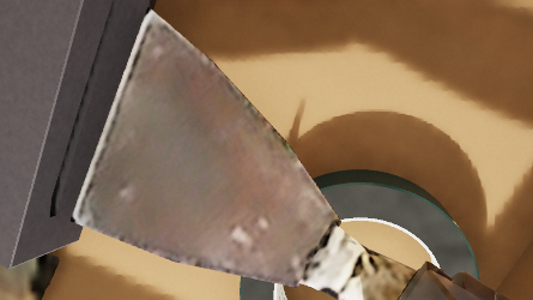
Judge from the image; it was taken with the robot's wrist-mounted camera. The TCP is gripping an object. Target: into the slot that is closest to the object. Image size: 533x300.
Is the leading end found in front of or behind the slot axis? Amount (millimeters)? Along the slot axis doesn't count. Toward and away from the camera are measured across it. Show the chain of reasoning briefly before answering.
Leading end at (105, 122), slot at (81, 111)
Gap along the axis ≈ 7.2 mm
Pushed straight in, it lands at (86, 111)
Its miss has a component of 3.9 px away from the viewer
Scale that way ≈ 2.04 px/mm
Offset = 3.9 / 2.04 = 1.9 mm
So: Behind, 1.9 mm
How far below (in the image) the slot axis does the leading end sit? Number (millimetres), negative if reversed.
-0.7
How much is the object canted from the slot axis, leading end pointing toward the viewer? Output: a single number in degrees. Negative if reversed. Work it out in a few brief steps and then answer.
If it were straight, the object would be seen about 58° from end-on
It's seen about 63° from end-on
Its rear end leans 63 - 58 = 5° away from the viewer, so its leading end points toward the viewer
So: 5
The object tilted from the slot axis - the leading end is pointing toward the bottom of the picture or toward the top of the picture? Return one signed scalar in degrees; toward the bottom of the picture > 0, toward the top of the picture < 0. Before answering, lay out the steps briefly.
Leading end at (105, 122)
50 mm back along its center line: (244, 204)
If it were straight, that would be at (241, 202)
The difference has a component of 0.5 px toward the bottom of the picture
At about 3.33 px/mm, that's 0.5 / 3.33 = 0.2 mm
Its rear end leans asin(0.2 / 50) = 0° that way
So: 0
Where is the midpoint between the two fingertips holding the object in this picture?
(411, 298)
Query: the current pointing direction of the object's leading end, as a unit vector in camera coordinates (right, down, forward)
[-0.86, -0.51, 0.03]
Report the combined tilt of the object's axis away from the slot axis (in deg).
5 degrees
